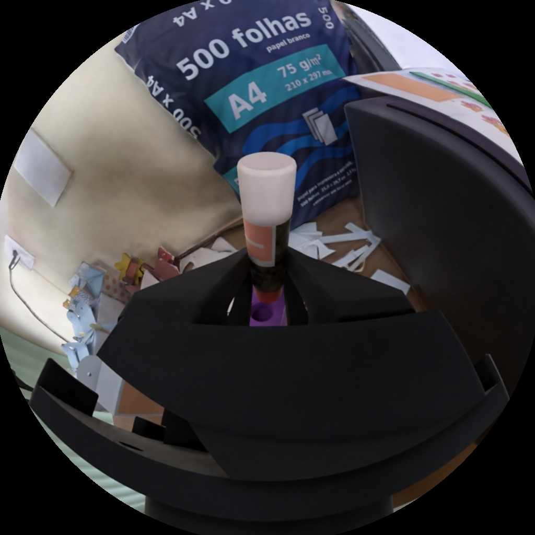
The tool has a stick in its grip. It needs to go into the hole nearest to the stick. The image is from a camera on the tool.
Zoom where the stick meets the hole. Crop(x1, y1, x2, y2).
crop(190, 200, 320, 330)
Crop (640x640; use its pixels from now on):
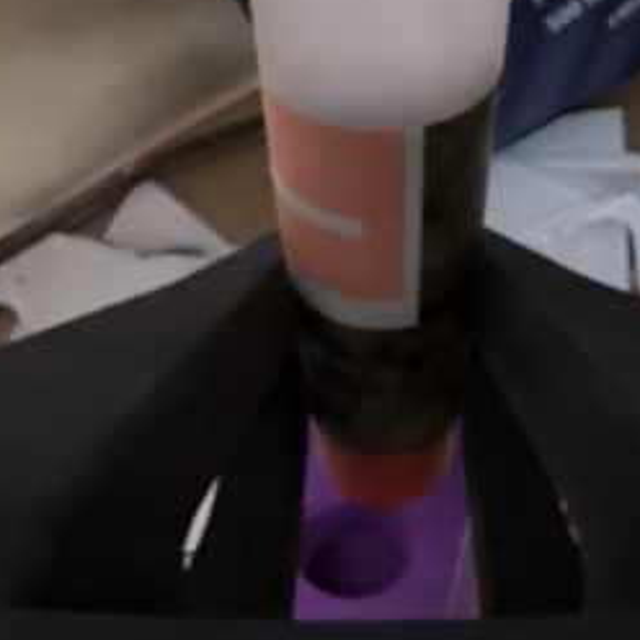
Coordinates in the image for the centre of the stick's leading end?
[385, 451]
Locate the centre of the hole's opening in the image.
[351, 540]
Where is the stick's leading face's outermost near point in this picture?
[391, 511]
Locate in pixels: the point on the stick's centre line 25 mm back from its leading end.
[384, 337]
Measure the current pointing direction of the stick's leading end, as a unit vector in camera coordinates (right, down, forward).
[0.01, 0.58, 0.81]
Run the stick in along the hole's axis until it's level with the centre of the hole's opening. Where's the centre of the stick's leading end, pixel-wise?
[387, 526]
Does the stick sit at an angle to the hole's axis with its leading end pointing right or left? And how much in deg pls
0.8° left
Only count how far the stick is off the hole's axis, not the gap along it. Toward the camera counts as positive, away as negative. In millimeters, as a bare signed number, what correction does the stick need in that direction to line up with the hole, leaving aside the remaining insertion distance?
2
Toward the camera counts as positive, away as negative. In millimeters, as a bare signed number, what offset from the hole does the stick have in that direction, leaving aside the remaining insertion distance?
-2
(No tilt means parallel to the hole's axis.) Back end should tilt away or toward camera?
toward
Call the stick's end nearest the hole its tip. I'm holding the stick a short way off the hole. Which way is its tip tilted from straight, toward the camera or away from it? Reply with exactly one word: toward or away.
toward
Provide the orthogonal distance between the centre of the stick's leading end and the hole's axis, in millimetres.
6
